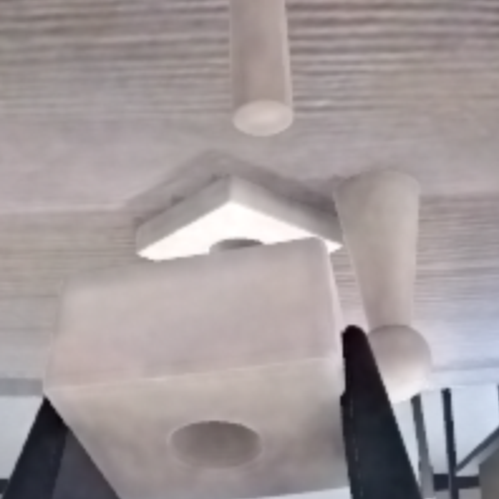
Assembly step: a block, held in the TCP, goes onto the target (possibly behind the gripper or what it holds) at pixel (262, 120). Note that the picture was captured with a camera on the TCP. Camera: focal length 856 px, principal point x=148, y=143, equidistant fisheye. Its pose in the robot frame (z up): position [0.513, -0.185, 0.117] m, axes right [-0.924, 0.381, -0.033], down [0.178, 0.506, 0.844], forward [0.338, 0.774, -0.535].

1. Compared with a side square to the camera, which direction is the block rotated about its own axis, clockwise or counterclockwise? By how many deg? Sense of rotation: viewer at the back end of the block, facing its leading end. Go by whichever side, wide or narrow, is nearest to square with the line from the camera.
counterclockwise, 14.0°

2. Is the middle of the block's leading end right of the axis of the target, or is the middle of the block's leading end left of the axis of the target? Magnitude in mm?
left, 6.3 mm

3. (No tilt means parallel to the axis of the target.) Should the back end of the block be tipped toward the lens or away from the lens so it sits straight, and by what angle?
Away from the lens, 17.7°

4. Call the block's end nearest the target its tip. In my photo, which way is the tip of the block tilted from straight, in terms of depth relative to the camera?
Away from the camera

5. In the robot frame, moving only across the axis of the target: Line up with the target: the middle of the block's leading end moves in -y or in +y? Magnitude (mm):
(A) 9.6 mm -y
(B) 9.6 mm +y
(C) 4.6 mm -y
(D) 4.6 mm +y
D

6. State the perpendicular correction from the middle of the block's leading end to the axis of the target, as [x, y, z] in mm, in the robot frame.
[-5.3, 4.6, 0.0]

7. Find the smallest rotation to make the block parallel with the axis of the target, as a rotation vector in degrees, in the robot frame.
[-17, 5, 0]

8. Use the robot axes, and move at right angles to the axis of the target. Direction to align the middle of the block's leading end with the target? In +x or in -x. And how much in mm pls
-x, 5.3 mm

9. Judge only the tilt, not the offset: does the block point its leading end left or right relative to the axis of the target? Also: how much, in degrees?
right, 0.2°

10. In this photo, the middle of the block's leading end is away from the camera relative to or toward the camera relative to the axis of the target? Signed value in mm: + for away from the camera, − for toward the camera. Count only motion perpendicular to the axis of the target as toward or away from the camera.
-2.9

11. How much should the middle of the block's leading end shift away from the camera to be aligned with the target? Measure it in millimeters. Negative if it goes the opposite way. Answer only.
2.9

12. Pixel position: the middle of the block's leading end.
x=217, y=332

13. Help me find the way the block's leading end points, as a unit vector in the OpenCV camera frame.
[0.07, -0.64, 0.76]

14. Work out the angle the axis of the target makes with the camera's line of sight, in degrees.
56.1°

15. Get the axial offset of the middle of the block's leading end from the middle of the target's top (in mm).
32.1 mm

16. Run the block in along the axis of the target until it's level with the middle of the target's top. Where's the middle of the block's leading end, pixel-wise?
x=216, y=109
